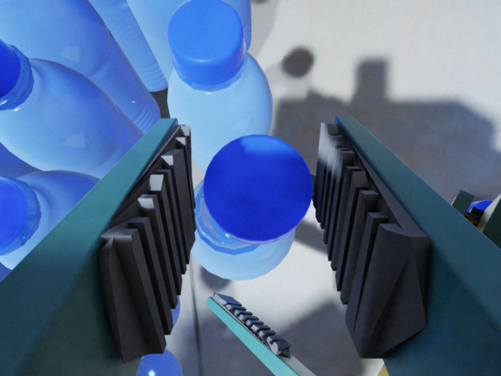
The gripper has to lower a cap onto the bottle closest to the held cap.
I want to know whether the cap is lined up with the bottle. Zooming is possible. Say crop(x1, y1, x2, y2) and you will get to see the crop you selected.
crop(140, 60, 370, 290)
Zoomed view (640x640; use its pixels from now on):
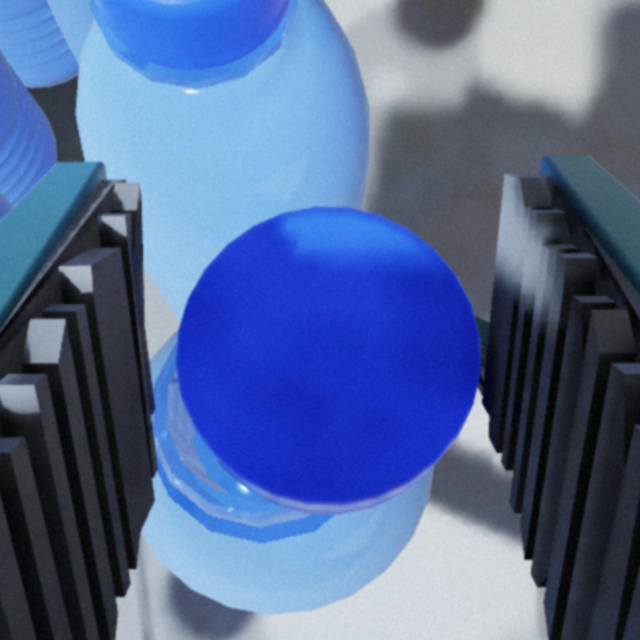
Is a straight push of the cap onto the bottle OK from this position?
No. Move the cap 8 mm left and 2 mm down in the image. Then slide it straight on.
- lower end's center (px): (327, 374)
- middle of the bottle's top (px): (256, 406)
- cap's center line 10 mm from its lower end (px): (327, 354)
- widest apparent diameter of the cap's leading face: 276 px
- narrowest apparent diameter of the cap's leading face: 269 px
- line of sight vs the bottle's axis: 9°
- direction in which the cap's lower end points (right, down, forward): [0.01, 0.21, 0.98]
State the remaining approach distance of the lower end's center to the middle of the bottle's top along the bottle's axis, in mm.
Unclear when looking along the axis: roughly 4 to 15 mm. A side view would help.
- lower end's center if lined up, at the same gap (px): (249, 393)
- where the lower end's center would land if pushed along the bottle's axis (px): (326, 388)
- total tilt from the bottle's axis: 1°
